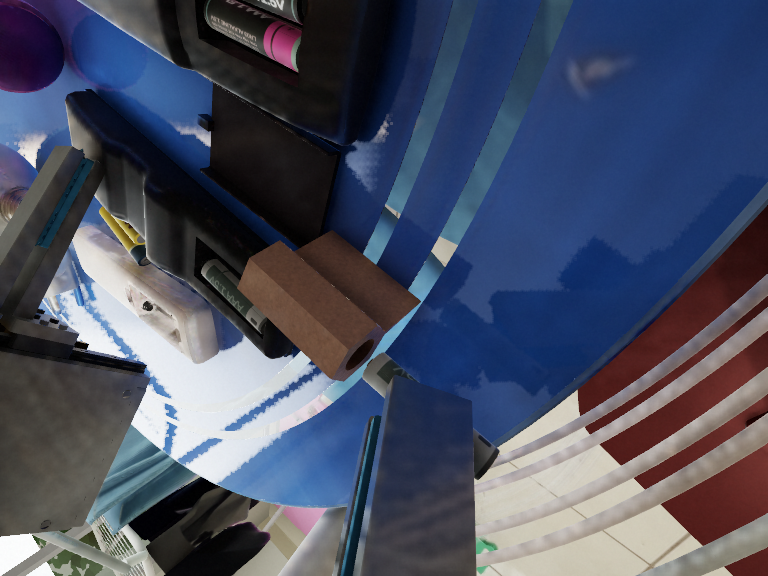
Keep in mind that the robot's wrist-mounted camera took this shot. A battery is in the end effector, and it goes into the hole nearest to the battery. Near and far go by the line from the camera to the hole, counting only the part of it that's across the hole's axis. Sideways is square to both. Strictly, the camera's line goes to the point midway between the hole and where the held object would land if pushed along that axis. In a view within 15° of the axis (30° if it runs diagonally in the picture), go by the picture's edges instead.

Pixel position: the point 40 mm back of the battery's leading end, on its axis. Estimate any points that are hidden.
(476, 454)
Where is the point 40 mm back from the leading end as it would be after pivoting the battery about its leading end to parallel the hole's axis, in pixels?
(474, 457)
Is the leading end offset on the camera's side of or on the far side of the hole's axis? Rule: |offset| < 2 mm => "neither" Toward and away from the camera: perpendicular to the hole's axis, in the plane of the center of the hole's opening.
far side
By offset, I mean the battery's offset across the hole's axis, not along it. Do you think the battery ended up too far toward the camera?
No
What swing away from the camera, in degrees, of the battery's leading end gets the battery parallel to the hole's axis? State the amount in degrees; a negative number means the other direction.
+1
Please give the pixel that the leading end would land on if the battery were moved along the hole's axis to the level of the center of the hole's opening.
(365, 358)
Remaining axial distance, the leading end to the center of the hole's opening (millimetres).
1.9 mm
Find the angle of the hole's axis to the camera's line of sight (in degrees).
74°
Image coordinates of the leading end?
(370, 362)
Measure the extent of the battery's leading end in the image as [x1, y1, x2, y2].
[358, 349, 381, 375]
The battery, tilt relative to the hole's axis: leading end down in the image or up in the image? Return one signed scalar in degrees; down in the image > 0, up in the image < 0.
+1
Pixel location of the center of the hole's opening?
(360, 354)
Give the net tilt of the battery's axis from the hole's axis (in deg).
2°
